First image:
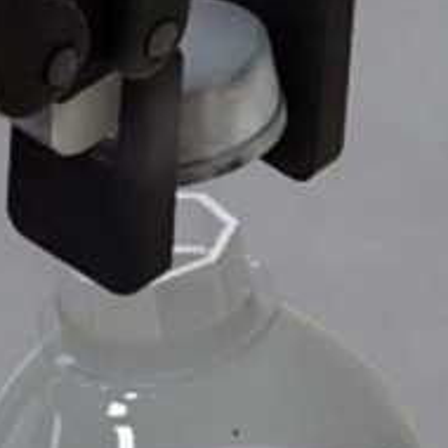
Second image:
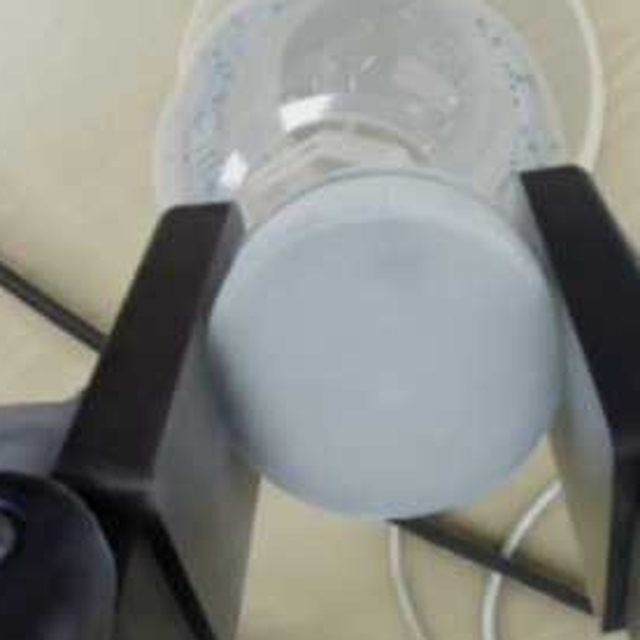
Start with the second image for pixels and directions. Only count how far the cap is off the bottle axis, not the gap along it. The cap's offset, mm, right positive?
5.4 mm
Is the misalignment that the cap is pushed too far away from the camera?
Yes
